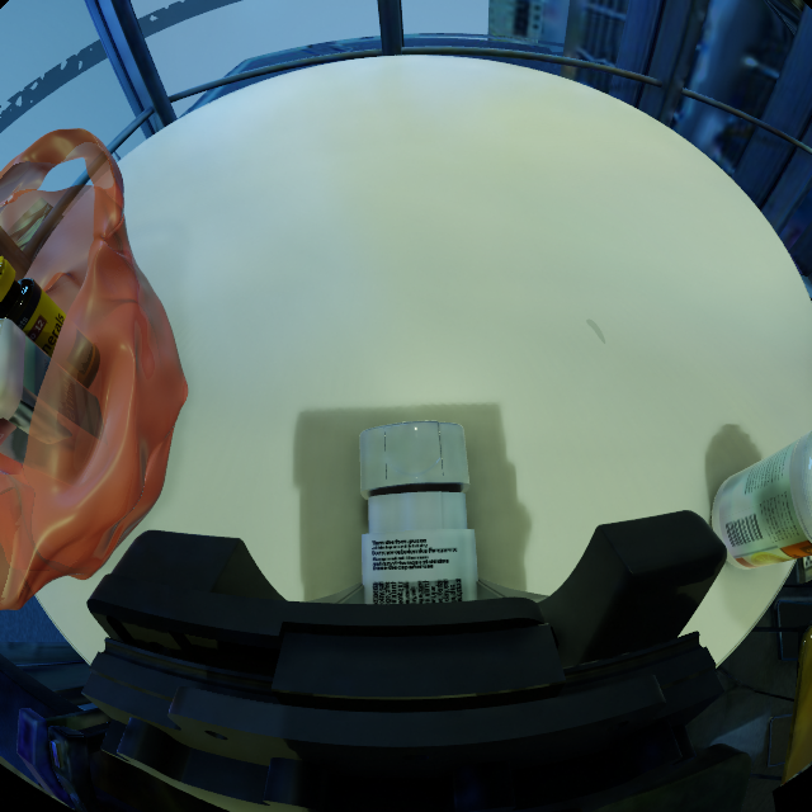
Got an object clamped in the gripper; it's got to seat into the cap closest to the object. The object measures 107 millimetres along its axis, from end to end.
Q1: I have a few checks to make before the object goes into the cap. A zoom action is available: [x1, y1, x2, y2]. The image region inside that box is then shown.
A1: [330, 440, 500, 610]
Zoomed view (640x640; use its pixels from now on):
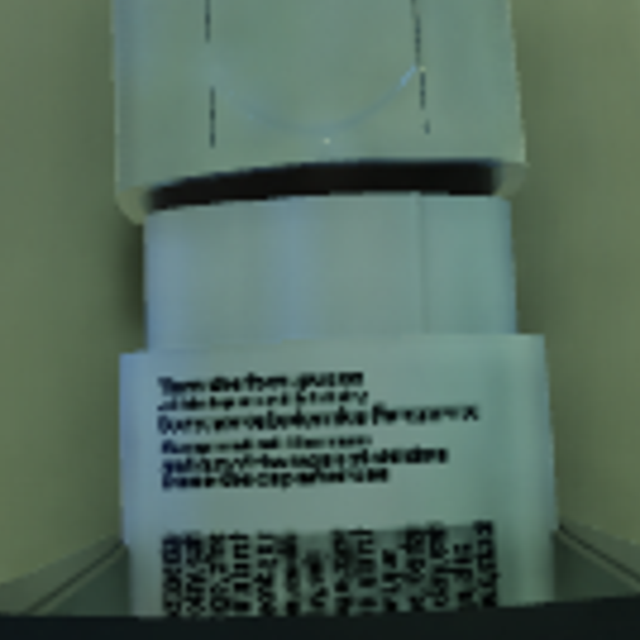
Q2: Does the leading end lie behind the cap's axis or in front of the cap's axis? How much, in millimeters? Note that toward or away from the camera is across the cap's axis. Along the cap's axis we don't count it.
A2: Unclear from this view: somewhere between 8.0 mm in front and 2.0 mm behind. I'd look again from closer, or from another side.
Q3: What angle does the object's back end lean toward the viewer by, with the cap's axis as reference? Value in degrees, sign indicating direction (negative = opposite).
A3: -0.6
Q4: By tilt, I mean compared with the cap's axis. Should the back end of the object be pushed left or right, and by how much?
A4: Right, 1.5°
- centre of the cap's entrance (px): (323, 195)
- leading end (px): (327, 220)
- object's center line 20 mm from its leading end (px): (335, 399)
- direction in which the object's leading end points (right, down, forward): [-0.03, -0.90, 0.43]
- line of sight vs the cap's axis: 76.4°
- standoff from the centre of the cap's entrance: 2.9 mm
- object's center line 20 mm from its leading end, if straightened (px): (340, 398)
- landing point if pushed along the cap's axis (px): (325, 195)
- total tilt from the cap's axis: 1.6°
